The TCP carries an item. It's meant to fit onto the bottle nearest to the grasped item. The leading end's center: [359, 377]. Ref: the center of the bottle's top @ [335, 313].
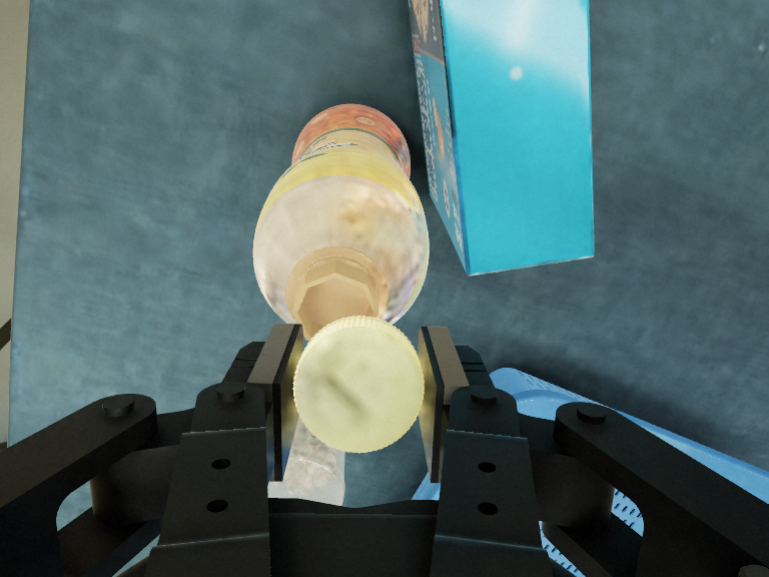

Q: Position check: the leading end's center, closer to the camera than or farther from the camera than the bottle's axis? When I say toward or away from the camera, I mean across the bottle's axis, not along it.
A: farther
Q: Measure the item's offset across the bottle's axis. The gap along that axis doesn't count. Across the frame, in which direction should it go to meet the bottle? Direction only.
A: left
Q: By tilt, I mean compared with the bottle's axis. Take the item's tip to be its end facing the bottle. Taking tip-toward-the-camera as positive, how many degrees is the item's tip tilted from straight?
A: -19.8 degrees
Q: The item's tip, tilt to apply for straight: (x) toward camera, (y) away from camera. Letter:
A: x
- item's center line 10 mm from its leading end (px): [359, 386]
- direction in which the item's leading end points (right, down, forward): [-0.04, -0.07, 1.00]
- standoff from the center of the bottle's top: 32 mm
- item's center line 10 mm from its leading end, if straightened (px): [360, 400]
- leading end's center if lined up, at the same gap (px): [332, 370]
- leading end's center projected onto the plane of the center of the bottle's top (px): [358, 318]
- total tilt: 19.9°
